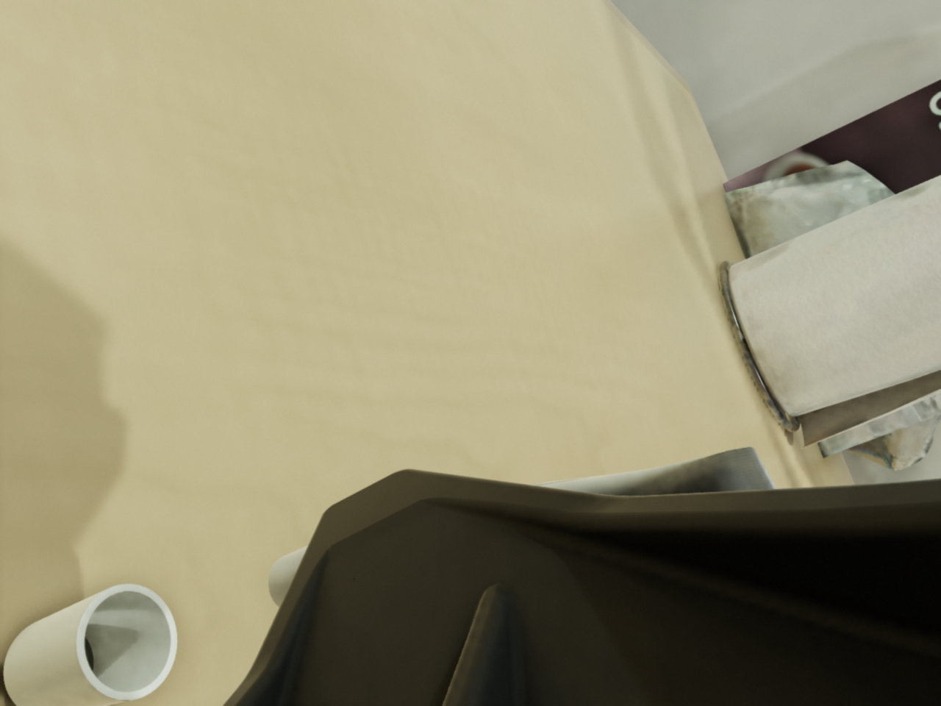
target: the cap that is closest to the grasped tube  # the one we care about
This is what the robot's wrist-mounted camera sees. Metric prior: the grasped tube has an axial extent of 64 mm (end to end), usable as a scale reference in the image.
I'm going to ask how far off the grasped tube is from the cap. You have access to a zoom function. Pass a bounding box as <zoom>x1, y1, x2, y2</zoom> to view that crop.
<zoom>40, 346, 400, 706</zoom>
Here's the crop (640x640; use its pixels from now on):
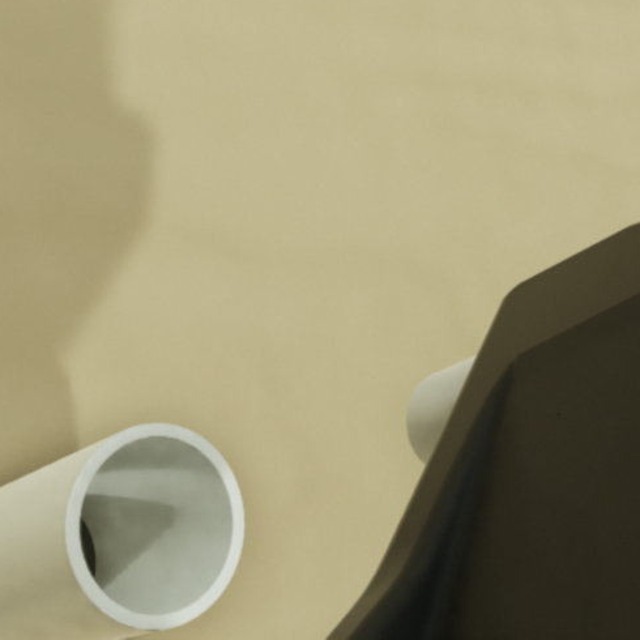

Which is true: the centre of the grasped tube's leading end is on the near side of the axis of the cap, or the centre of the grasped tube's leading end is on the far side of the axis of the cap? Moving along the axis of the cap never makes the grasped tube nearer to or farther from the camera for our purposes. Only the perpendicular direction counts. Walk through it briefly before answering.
Leading end at (435, 421), cap at (160, 523)
Gap along the axis ≈ 22.2 mm
Pushed straight in, it lands at (240, 485)
Its miss has a component of 86.5 px to the far side
Scale that way ≈ 11.33 px/mm
Offset = 86.5 / 11.33 = 7.6 mm
Answer: Far side

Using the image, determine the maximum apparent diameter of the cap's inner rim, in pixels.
178 px

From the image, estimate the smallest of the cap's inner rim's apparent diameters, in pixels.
151 px

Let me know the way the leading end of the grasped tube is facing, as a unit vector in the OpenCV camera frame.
[-0.83, 0.23, 0.50]
